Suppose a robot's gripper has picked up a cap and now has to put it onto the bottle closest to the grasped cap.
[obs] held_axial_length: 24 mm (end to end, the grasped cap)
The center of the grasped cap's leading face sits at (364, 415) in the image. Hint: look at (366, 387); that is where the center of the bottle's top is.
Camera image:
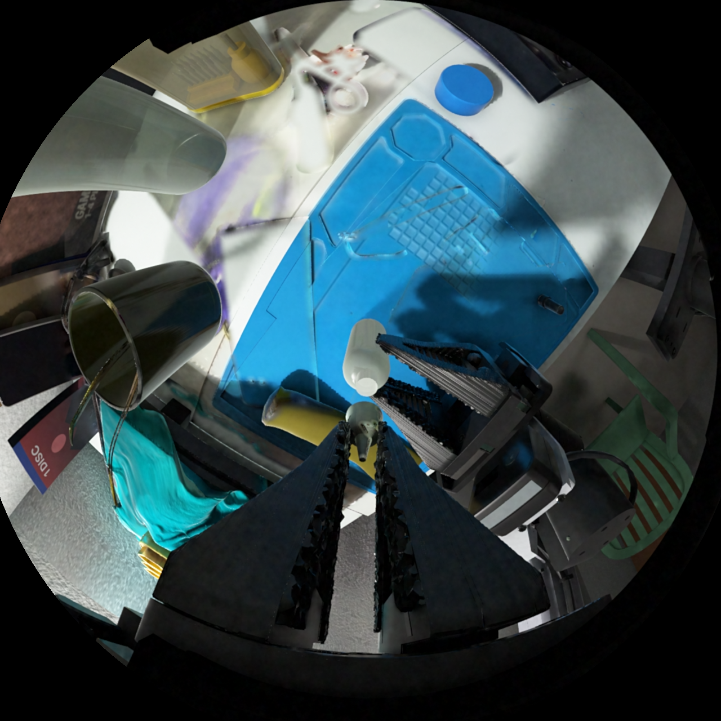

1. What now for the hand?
Shift the cap 2.9 mm farther from the camera. Then push it straight on.

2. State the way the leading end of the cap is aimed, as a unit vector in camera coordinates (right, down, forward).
[0.05, -0.45, 0.89]

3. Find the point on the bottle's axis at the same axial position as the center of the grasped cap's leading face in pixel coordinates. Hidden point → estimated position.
(365, 421)

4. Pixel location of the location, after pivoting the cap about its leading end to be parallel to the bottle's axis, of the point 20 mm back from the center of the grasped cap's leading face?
(362, 451)

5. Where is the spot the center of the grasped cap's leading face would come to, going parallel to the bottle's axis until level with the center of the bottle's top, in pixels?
(366, 382)
